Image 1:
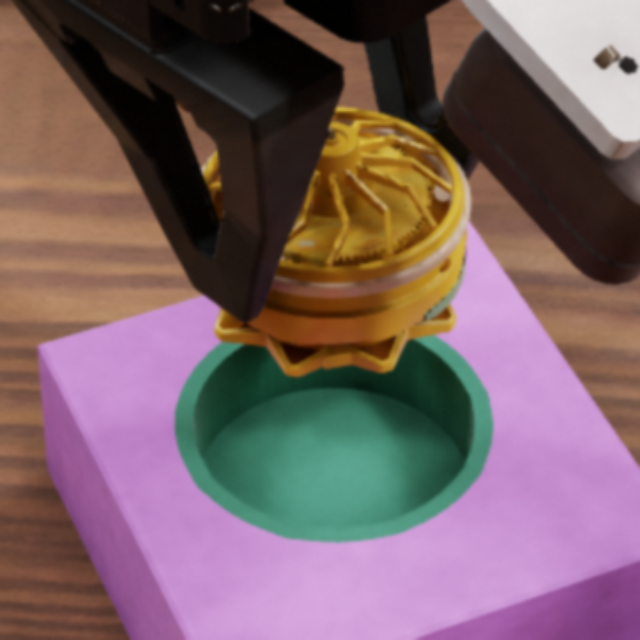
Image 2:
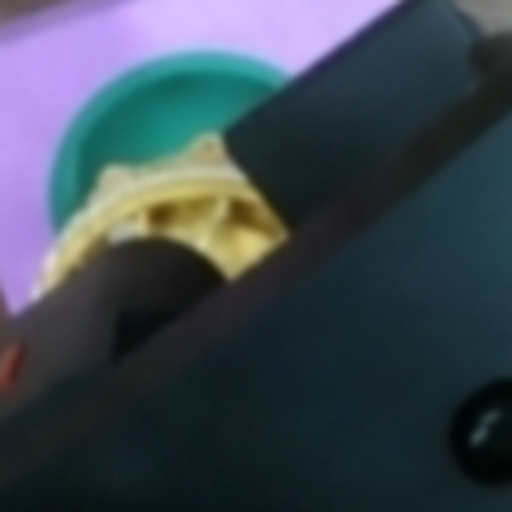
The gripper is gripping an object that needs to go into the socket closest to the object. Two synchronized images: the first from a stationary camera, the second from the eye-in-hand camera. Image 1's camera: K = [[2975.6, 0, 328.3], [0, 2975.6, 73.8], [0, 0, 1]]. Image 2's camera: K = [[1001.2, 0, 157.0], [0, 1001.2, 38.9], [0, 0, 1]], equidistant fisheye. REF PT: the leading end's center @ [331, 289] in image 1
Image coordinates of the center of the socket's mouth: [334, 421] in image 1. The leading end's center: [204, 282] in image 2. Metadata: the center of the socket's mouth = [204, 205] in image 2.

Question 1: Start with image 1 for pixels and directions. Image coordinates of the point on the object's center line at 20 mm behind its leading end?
[331, 207]

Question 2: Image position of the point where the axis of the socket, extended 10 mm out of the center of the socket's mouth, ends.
[334, 385]

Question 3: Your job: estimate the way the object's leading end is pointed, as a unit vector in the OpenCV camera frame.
[0.00, 0.80, 0.60]

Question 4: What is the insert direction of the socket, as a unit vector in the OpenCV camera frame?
[0.00, 0.76, 0.65]

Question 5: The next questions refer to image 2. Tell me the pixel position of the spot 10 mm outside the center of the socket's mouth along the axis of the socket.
[205, 223]

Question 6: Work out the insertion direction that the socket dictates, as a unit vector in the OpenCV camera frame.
[0.03, -0.19, 0.98]

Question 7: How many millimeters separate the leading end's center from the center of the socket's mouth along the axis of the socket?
36.1 mm

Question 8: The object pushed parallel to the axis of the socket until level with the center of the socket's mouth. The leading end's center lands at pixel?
[201, 206]

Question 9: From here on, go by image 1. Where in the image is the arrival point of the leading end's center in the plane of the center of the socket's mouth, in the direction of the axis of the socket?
[330, 422]

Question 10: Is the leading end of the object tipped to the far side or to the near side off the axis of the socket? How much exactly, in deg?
3° to the near side

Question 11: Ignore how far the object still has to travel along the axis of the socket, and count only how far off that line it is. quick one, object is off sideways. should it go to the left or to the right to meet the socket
to the right

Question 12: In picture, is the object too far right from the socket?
No

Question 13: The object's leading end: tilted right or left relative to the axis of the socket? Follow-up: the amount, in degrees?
1° right

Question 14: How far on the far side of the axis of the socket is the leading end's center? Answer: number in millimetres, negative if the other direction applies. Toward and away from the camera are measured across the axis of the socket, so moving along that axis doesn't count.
-0.4

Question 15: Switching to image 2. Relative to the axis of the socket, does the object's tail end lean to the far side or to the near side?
near side

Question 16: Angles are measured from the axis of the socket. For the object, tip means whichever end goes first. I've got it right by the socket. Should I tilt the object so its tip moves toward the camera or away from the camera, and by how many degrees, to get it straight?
Tip toward the camera, 3°
